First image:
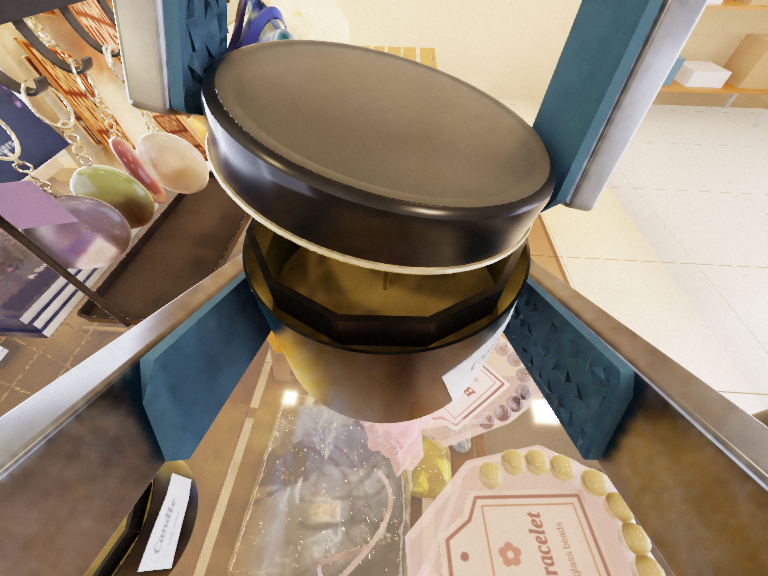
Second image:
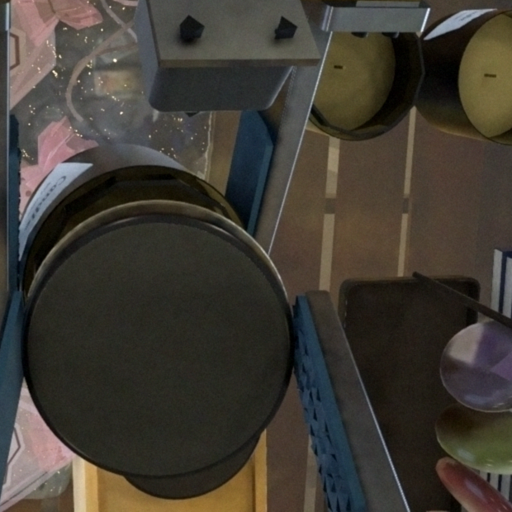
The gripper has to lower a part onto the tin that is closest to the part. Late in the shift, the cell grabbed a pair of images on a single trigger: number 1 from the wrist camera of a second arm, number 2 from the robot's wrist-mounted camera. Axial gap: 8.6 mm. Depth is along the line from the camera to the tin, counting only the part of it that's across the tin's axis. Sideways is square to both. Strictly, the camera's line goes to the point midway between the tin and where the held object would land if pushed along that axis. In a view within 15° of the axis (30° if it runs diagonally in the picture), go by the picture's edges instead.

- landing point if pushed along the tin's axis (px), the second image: [149, 318]
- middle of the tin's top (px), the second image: [147, 288]
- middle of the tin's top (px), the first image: [386, 212]

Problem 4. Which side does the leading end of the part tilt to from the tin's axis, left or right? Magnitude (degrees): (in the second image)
right, 10.5 deg

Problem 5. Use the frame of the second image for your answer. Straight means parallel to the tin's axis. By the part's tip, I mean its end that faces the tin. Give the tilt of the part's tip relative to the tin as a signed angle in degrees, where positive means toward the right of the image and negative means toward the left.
+10.5°
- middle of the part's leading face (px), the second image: [157, 332]
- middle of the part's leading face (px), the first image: [384, 155]

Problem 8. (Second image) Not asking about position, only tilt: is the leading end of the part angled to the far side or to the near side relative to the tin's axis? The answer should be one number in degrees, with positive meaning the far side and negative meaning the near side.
+6.5

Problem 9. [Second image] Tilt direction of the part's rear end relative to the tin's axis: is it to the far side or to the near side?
near side
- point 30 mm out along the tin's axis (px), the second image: [177, 336]
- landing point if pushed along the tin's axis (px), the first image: [384, 191]
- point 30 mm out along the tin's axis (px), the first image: [389, 40]
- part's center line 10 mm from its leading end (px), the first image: [396, 106]

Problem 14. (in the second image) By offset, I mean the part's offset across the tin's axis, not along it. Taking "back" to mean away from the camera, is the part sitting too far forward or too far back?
too far back

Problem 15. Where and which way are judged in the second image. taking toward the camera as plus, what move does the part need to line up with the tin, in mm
+7.5 mm

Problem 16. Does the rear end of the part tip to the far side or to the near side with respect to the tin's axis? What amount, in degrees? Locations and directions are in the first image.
near side, 0.5 deg

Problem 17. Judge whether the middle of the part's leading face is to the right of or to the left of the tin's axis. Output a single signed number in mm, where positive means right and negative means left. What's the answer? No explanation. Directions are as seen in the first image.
-0.6
